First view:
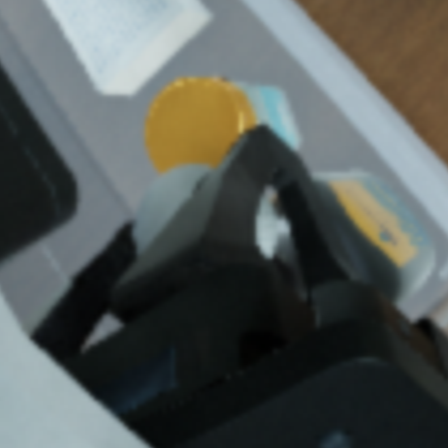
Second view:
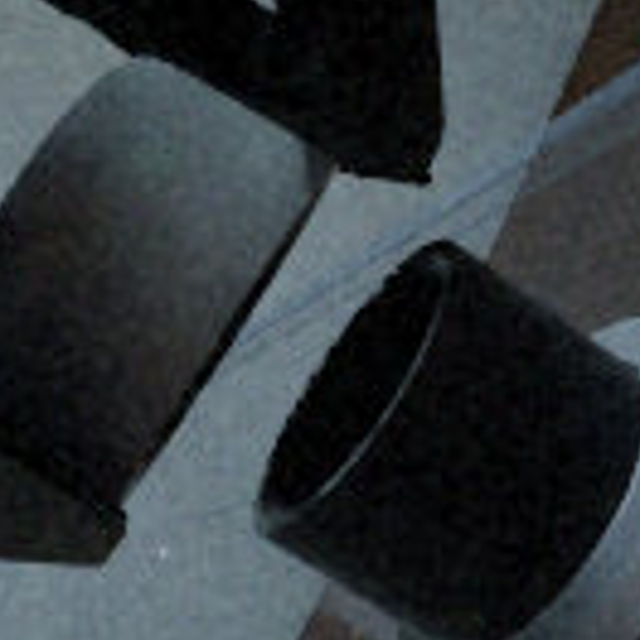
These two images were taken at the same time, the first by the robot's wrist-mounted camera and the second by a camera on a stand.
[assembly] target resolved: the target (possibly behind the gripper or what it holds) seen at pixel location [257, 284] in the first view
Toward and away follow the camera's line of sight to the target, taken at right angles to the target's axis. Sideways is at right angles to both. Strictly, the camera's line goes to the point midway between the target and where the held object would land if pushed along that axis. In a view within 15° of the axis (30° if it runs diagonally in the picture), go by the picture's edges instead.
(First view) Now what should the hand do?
Tilt the grasped object's rear end 11° toward the bottom of the picture, pivoting on its leading end. Shift the grasped object 15 mm toward the bottom of the picture and 3 mm nearer to the camera. Then push it straight on.

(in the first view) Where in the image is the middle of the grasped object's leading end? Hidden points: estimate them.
x=221, y=233

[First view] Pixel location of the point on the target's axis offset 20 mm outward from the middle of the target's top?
x=221, y=298

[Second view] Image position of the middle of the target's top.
x=352, y=385

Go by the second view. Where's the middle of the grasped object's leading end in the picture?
x=229, y=337

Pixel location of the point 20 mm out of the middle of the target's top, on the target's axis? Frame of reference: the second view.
x=78, y=212

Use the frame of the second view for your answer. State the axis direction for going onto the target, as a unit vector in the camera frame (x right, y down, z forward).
[0.85, 0.52, 0.10]

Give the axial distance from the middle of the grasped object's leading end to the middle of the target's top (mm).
6 mm

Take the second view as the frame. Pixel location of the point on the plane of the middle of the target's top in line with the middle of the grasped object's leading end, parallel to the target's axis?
x=295, y=379

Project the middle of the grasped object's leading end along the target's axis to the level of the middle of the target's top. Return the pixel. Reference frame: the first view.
x=231, y=230
